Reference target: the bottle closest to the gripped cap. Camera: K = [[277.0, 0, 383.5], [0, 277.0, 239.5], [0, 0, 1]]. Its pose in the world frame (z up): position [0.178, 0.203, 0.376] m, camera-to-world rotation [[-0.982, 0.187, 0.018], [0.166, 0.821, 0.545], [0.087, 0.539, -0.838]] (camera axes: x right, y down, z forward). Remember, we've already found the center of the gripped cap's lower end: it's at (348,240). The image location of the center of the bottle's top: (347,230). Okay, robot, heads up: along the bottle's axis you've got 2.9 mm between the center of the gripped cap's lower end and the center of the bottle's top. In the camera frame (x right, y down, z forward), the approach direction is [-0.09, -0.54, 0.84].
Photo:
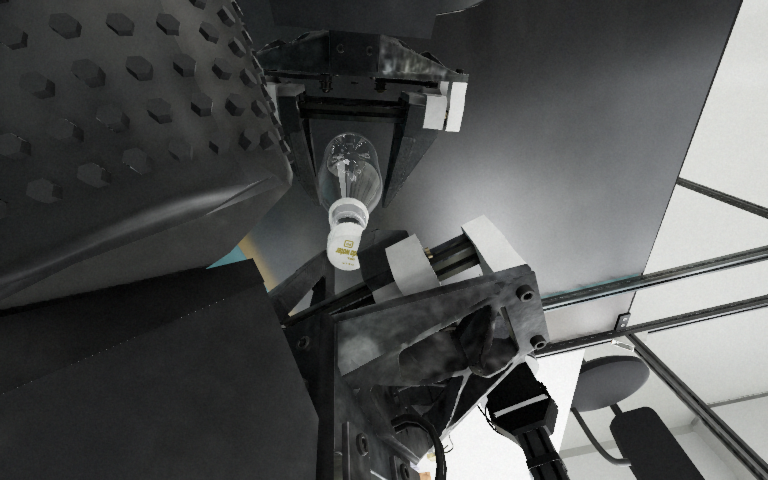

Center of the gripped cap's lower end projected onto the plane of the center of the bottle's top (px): (348,238)
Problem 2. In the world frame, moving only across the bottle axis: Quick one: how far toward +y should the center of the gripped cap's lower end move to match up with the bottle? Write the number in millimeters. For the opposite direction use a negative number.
-7
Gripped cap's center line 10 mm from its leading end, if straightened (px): (348,248)
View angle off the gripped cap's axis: 29 deg
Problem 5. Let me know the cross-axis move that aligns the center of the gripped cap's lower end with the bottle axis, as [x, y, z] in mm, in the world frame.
[-1.2, -7.1, 0.0]
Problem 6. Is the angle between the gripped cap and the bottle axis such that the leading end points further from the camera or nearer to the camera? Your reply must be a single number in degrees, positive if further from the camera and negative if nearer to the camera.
+4
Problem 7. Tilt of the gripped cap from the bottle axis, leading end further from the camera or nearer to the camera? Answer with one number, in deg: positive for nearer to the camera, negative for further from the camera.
-4
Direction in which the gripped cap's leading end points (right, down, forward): [-0.12, -0.48, 0.87]
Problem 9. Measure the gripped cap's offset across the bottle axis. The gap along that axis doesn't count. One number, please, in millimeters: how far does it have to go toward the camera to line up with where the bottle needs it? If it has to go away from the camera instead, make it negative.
+7 mm
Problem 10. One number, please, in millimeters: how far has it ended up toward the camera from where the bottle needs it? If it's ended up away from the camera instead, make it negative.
-7 mm
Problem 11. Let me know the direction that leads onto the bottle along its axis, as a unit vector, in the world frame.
[0.00, 0.00, -1.00]
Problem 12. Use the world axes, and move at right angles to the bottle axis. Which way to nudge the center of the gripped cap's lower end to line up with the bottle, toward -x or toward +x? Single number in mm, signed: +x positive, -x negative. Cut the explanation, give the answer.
-1
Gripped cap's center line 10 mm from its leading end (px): (348,247)
